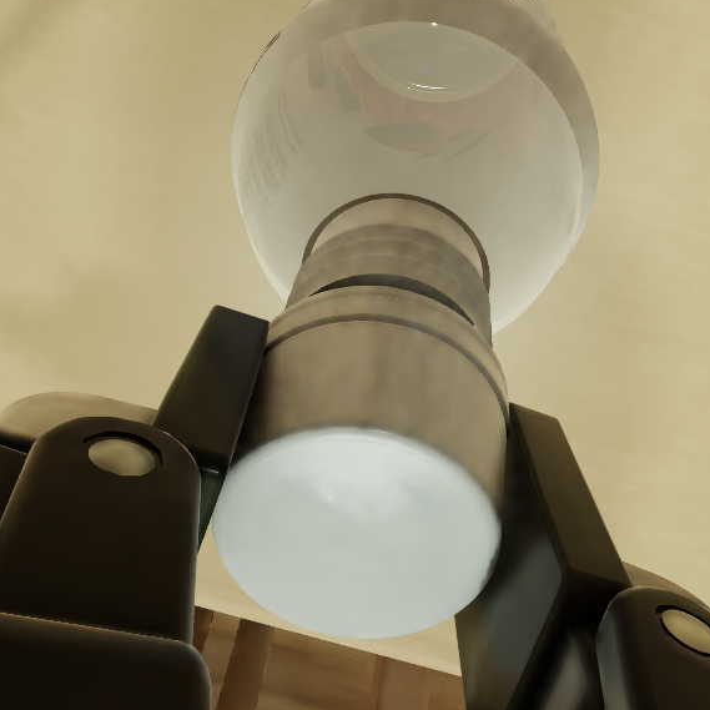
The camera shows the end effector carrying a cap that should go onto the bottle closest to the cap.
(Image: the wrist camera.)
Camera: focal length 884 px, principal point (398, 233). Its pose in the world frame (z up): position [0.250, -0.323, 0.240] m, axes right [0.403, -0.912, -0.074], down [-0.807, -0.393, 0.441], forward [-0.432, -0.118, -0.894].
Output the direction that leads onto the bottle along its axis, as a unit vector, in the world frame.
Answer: [0.00, 0.00, -1.00]

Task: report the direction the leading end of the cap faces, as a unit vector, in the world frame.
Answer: [0.00, 0.02, -1.00]

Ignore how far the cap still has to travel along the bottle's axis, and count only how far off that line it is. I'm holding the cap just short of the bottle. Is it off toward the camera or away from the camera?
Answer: It's off away from the camera.

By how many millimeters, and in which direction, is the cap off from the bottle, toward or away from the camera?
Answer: 5.0 mm away from the camera

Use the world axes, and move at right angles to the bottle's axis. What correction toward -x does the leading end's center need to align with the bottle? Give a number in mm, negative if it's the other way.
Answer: -4.9

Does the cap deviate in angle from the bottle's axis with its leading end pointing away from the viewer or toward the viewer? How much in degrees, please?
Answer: toward, 1°

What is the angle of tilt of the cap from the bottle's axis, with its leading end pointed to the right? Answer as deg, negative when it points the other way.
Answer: -1

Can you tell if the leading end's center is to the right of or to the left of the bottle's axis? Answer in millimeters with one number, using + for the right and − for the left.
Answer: -0.3

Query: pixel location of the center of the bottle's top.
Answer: (382, 364)

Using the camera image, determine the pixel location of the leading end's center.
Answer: (374, 399)

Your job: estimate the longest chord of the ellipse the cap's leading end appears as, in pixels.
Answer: 266 px

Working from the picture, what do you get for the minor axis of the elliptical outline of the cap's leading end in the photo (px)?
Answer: 214 px

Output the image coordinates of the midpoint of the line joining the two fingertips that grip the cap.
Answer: (360, 432)

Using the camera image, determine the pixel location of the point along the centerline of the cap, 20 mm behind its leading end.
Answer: (357, 518)

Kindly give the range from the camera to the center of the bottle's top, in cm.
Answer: 10.8 cm

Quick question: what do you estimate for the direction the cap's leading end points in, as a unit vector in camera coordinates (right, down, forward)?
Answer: [0.06, -0.45, 0.89]

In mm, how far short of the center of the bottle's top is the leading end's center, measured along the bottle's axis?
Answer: 0.5 mm

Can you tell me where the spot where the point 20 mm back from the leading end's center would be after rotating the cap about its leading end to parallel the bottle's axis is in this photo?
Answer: (355, 517)

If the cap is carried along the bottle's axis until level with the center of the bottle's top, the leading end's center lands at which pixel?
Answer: (374, 396)

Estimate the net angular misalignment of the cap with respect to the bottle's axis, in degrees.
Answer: 1°
